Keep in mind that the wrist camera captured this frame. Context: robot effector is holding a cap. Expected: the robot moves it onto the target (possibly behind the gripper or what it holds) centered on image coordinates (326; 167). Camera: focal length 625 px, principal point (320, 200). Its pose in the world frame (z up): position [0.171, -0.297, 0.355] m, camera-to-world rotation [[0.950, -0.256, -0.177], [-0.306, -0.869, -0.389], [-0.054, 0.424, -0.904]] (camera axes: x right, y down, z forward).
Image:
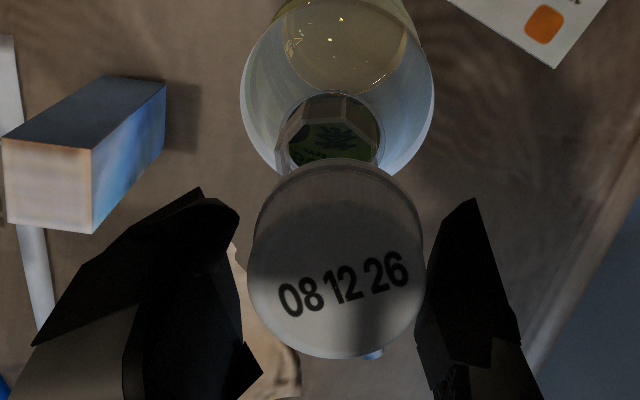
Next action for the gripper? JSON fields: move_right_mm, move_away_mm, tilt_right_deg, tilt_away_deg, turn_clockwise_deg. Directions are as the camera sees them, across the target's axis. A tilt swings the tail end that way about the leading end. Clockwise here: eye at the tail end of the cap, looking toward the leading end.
{"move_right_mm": -3.9, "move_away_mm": -0.5, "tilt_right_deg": 0, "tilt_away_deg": 3, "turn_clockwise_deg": 0}

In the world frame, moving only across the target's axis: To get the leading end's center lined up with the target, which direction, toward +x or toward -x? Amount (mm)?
-x, 3 mm

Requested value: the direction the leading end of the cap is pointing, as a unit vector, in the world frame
[-0.02, -0.06, -1.00]

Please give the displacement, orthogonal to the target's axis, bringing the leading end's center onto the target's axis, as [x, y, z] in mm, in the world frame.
[-3.4, 1.9, 0.0]
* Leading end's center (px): (338, 233)
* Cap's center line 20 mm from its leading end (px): (336, 283)
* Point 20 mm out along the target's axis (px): (322, 202)
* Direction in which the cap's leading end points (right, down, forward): [0.05, -0.37, 0.93]
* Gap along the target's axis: 33 mm
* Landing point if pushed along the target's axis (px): (342, 170)
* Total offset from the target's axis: 4 mm
